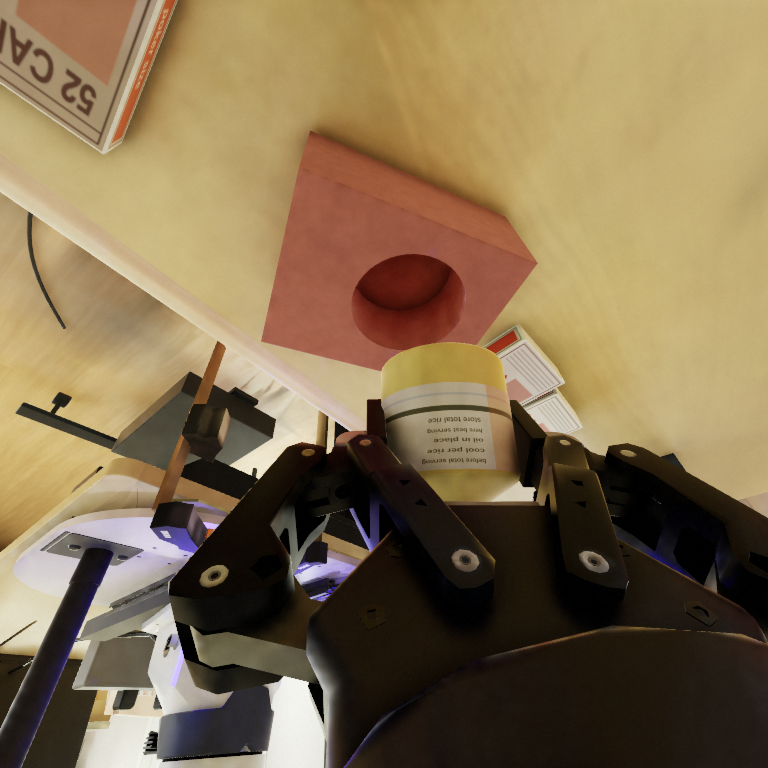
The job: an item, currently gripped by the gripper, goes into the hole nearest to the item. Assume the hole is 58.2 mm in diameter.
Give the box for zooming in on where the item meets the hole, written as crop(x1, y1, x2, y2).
crop(250, 180, 620, 550)
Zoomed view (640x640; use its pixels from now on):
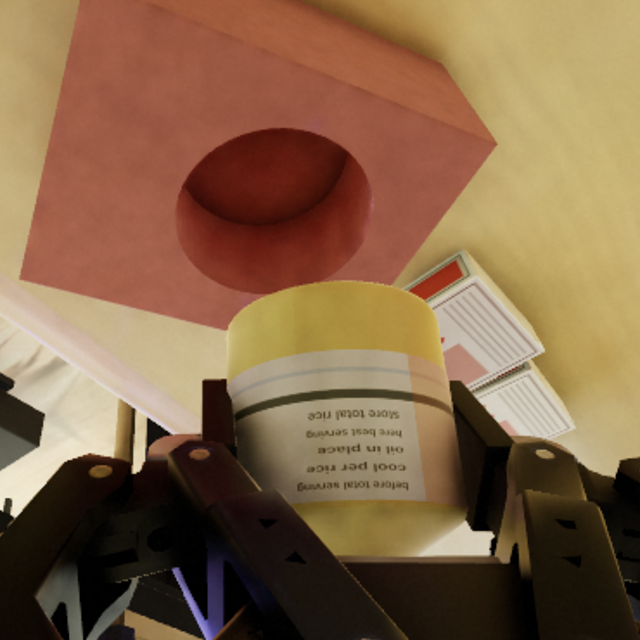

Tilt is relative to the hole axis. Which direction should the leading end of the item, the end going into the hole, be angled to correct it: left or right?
left

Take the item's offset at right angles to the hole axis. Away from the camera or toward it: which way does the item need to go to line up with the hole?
toward

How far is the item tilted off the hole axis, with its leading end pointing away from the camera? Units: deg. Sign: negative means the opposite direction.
-20

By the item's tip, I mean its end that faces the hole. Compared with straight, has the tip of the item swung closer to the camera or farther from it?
closer
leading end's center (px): [329, 324]
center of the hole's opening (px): [274, 220]
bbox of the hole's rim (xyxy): [175, 128, 372, 294]
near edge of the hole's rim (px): [253, 130]
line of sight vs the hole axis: 35°
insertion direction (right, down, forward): [-0.06, -0.72, 0.69]
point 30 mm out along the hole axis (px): [286, 287]
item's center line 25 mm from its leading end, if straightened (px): [346, 397]
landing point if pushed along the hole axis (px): [309, 243]
